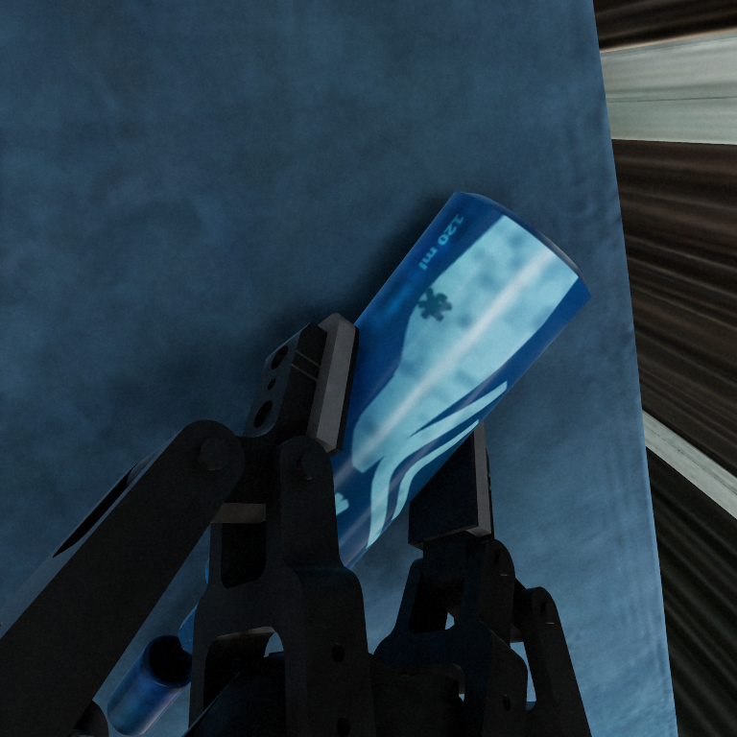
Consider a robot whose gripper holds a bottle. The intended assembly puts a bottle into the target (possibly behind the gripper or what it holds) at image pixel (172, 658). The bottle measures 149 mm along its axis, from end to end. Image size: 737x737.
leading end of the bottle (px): (197, 637)
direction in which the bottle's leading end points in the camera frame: [-0.61, 0.77, 0.20]
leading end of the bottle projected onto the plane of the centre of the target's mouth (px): (174, 667)
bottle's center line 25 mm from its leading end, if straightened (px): (242, 581)
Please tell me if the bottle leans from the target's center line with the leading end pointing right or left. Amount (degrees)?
1 deg left
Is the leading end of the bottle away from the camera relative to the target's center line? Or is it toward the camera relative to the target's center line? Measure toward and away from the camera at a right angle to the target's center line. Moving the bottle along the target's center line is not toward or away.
toward
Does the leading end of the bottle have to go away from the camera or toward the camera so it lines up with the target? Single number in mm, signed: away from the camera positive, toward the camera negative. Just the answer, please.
1.9
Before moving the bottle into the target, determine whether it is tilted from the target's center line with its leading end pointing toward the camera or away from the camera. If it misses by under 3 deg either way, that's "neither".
neither
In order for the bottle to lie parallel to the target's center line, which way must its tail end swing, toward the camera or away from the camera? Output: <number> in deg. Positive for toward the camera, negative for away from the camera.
0
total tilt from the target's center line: 1 deg
